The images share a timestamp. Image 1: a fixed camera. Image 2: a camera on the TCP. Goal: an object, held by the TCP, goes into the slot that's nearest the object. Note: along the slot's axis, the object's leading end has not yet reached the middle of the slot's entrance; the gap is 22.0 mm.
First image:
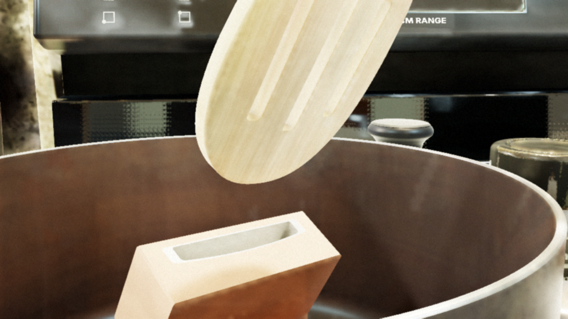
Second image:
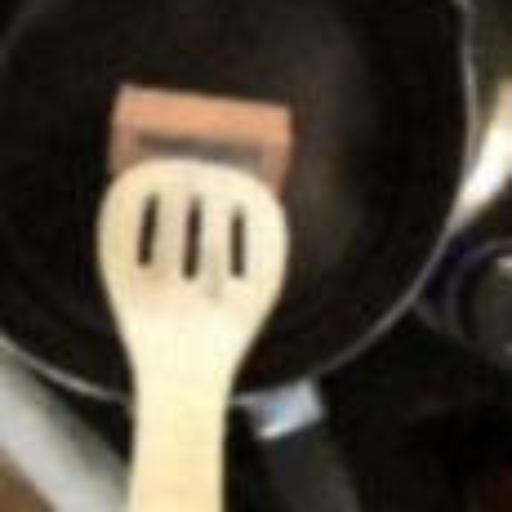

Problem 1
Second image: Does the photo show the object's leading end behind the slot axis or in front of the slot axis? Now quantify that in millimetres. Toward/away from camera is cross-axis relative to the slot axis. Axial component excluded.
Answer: In front, 4.7 mm

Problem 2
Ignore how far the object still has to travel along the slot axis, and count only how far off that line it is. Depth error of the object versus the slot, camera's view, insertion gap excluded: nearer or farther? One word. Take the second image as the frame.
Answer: nearer

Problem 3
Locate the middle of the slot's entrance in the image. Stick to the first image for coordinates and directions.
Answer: (241, 241)

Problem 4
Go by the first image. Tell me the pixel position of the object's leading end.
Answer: (255, 179)

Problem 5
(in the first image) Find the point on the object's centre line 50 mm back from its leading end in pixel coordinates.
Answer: (320, 33)

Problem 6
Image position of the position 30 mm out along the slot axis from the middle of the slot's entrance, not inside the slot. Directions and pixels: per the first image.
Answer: (274, 168)

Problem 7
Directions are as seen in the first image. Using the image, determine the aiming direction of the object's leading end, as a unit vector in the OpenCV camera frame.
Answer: [-0.36, 0.78, 0.52]

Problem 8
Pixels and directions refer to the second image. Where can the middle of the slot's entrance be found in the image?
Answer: (199, 150)

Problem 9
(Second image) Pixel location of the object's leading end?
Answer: (198, 167)

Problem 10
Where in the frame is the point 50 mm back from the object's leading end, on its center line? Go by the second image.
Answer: (193, 248)

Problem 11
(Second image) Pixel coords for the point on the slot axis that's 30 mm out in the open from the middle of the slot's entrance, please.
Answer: (196, 191)

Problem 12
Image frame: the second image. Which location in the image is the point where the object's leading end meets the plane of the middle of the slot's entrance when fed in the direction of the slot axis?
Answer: (200, 138)

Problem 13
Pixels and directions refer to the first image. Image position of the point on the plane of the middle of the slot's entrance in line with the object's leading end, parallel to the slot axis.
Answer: (233, 231)

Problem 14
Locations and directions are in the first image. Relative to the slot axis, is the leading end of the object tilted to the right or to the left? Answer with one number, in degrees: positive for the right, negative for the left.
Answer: -0.3

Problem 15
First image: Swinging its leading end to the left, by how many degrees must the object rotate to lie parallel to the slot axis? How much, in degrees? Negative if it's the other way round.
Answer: -0.3
